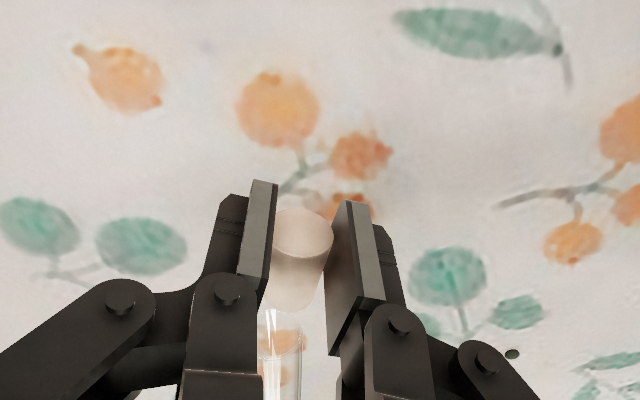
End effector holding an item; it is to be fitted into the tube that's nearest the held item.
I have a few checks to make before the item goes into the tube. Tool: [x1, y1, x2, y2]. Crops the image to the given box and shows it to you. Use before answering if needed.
[170, 160, 410, 400]
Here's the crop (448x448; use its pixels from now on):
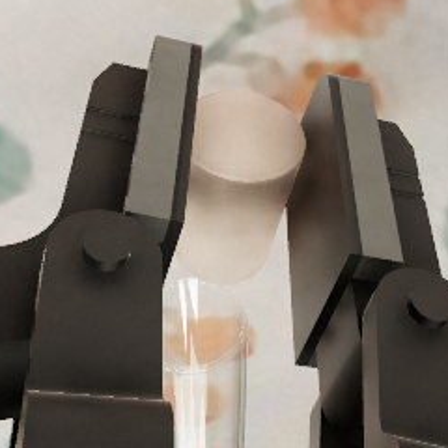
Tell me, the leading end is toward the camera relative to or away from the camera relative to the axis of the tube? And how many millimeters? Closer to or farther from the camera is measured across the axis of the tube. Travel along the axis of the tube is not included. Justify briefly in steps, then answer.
Leading end at (220, 246), tube at (189, 321)
Gap along the axis ≈ 9.6 mm
Pushed straight in, it lands at (220, 286)
Its miss has a component of 34.1 px away from the camera
Scale that way ≈ 4.64 px/mm
Offset = 34.1 / 4.64 = 7.3 mm
Final answer: away, 7.3 mm
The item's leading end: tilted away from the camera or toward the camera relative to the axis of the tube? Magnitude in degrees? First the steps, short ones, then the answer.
If it were straight, the item would be seen about 44° from end-on
It's seen about 38° from end-on
Its rear end leans 44 - 38 = 6° toward the camera, so its leading end points away from the camera
Final answer: away, 6°
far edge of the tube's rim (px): (190, 281)
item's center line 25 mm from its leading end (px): (240, 142)
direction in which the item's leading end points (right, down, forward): [-0.16, 0.74, 0.65]
